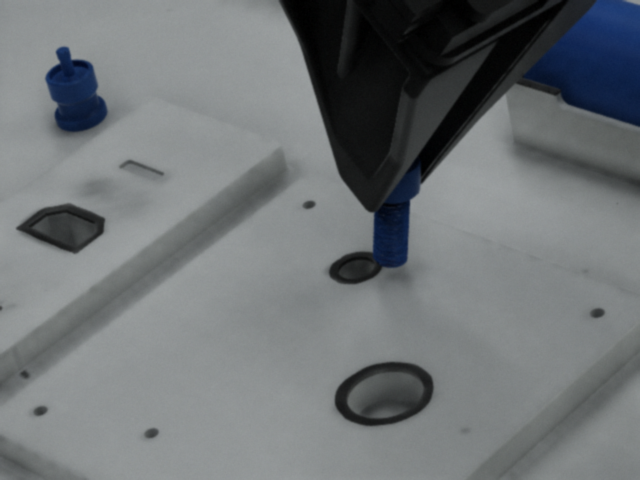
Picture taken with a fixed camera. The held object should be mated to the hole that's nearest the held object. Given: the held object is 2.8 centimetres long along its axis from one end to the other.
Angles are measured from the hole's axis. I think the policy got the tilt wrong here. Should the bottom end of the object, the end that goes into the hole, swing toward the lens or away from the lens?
toward

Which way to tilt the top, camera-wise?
Away from the camera.

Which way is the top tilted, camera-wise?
Toward the camera.

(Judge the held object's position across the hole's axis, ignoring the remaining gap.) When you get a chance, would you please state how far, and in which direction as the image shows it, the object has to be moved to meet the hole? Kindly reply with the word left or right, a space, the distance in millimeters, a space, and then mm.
left 8.3 mm

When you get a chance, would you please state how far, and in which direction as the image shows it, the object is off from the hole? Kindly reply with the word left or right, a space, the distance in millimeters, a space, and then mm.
right 8.3 mm

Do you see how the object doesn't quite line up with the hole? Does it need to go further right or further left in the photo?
It needs to go further left.

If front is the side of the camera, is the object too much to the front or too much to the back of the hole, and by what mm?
Too much to the front, 5.8 mm.

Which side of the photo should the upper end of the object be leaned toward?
The left.

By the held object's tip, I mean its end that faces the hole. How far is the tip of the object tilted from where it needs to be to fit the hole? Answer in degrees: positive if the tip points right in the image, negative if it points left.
-9°

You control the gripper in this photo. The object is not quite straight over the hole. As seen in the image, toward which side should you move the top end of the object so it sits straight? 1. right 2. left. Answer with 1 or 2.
2
